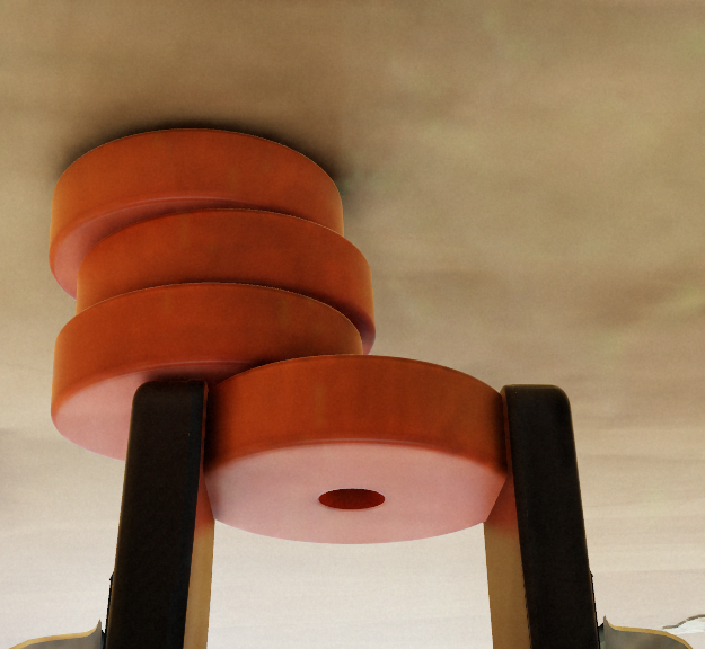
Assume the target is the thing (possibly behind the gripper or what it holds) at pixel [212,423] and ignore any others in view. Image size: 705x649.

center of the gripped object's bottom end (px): (354, 417)
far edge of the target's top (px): (222, 470)
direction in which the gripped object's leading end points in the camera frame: [-0.02, -0.89, 0.46]
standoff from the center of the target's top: 1.8 mm
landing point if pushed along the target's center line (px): (354, 403)
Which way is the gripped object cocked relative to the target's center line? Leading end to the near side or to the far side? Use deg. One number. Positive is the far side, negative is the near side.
2
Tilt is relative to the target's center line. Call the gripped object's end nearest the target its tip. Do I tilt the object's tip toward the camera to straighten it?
Yes.
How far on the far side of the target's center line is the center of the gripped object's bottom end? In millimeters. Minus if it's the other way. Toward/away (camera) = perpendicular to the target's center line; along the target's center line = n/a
-4.6
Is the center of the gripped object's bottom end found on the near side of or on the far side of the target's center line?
near side
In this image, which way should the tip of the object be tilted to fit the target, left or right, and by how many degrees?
Left, 4 degrees
